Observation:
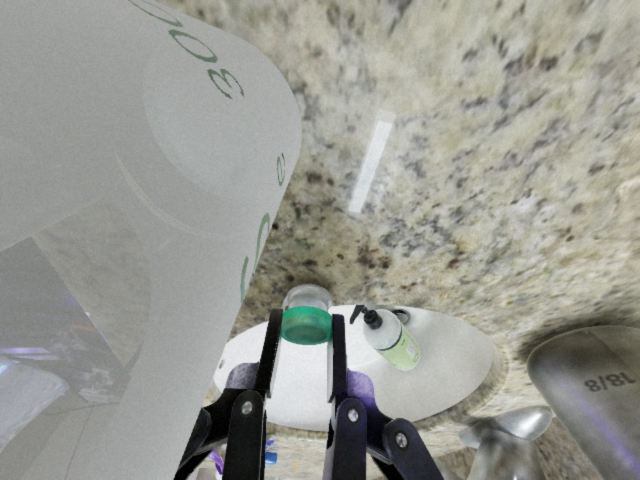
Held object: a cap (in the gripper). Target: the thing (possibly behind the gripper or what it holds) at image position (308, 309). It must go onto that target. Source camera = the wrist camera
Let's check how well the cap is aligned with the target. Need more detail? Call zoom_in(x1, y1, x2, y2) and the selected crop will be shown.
zoom_in(260, 270, 360, 370)
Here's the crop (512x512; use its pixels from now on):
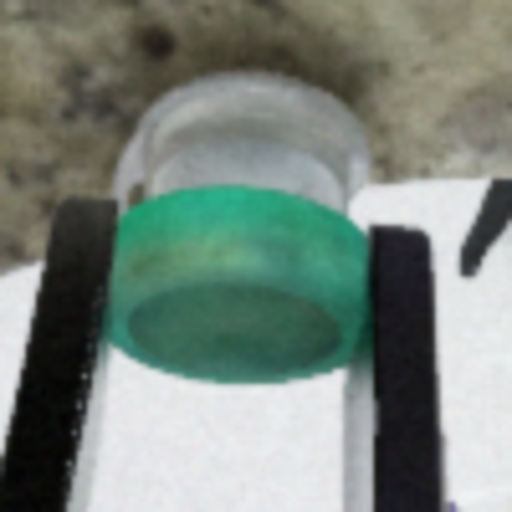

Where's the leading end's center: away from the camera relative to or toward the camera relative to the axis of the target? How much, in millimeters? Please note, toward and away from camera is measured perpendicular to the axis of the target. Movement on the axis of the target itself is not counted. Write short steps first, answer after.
Leading end at (240, 253), target at (246, 201)
Gap along the axis ≈ 12.4 mm
Pushed straight on, it lands at (249, 165)
Its miss has a component of 36.1 px toward the camera
Scale that way ≈ 4.92 px/mm
Offset = 36.1 / 4.92 = 7.3 mm
Answer: Toward, 7.3 mm

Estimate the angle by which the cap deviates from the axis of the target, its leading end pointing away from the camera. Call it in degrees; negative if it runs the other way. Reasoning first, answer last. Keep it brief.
Leading end at (240, 253)
10 mm back along its center line: (233, 341)
If it were straight, that would be at (233, 336)
The difference has a component of 5.7 px away from the camera
At about 4.97 px/mm, that's 5.7 / 4.97 = 1.1 mm
Its back end leans asin(1.1 / 10) = 6° that way, so its leading end points toward the camera
Answer: -6
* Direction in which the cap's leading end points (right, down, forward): [0.03, -0.68, 0.73]
